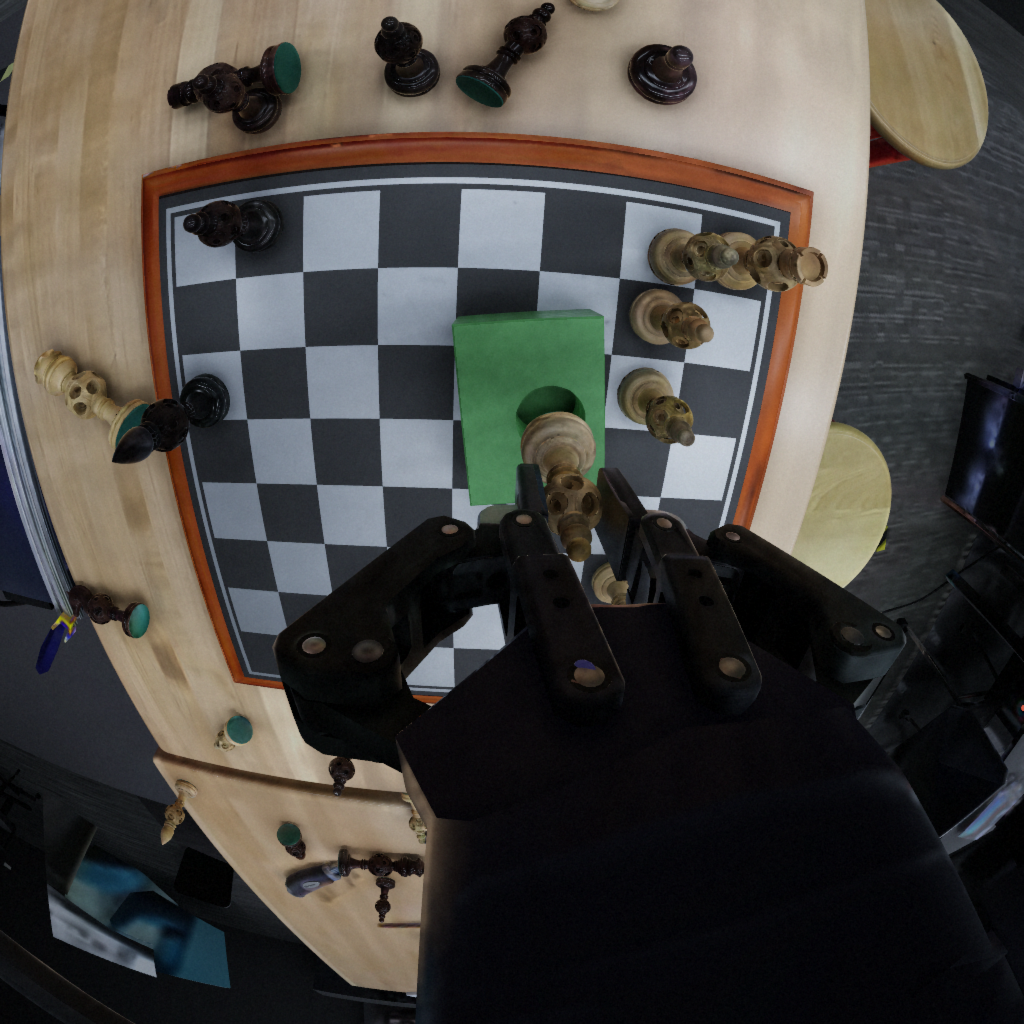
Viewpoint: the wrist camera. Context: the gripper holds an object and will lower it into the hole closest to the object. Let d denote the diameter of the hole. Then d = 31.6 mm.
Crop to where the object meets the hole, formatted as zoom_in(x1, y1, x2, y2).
zoom_in(450, 330, 730, 610)
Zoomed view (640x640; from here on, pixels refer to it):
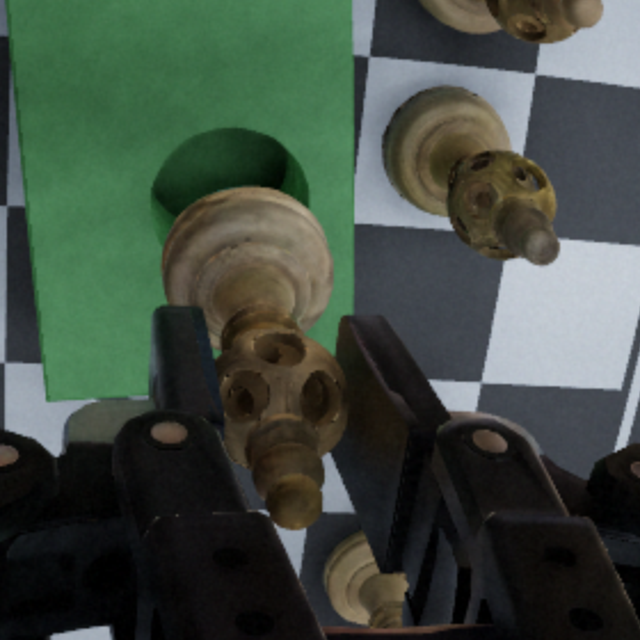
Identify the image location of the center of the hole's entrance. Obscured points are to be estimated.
(230, 205)
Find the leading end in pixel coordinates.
(244, 258)
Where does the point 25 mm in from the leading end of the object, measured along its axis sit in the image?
(258, 335)
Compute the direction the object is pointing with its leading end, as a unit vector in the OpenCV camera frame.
[-0.02, -0.59, 0.81]
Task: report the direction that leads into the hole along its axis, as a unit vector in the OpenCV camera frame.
[-0.02, -0.47, 0.88]
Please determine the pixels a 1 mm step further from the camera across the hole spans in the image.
4.8
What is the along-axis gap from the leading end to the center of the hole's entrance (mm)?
30.7
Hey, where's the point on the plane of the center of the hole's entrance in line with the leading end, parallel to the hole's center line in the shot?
(227, 204)
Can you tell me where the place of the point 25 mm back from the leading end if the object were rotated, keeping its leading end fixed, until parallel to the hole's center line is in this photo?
(261, 314)
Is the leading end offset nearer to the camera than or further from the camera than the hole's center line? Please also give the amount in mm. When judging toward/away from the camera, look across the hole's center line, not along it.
0.2 mm nearer
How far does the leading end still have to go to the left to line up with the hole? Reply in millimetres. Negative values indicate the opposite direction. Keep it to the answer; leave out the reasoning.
-0.5
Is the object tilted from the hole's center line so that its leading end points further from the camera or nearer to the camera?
Nearer
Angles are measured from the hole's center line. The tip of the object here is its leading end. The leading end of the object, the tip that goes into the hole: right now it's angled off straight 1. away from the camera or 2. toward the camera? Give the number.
2
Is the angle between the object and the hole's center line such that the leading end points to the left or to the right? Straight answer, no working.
Right
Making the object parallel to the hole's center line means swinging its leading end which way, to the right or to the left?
Left
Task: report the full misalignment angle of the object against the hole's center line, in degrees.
8
